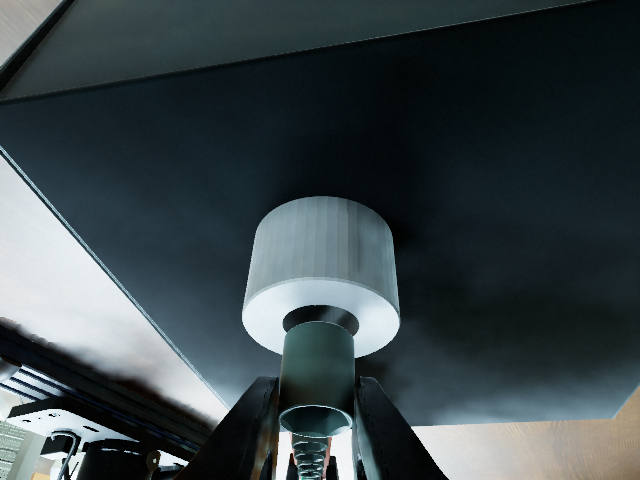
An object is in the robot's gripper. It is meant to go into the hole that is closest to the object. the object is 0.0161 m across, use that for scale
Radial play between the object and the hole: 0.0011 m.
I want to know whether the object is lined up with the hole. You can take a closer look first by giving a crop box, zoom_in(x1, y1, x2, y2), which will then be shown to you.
zoom_in(220, 270, 420, 470)
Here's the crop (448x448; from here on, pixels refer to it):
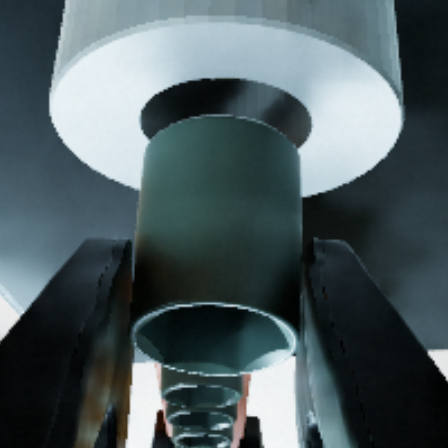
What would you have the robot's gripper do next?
Swing the object's tail end 4° further from the camera, pivoting on its leading end. Then guide it straight in.
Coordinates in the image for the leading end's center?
[222, 157]
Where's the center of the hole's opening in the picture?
[225, 125]
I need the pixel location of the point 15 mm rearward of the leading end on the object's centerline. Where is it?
[216, 297]
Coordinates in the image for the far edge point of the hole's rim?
[224, 167]
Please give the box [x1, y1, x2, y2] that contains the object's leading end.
[144, 112, 300, 198]
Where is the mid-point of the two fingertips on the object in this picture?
[214, 302]
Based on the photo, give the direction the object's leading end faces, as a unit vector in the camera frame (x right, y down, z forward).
[0.04, -0.71, 0.71]
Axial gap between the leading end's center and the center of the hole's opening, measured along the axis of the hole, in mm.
4 mm
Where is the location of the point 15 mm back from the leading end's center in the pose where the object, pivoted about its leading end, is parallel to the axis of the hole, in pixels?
[216, 302]
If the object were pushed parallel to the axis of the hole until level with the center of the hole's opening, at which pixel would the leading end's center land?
[223, 121]
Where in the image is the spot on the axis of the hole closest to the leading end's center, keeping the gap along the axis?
[224, 161]
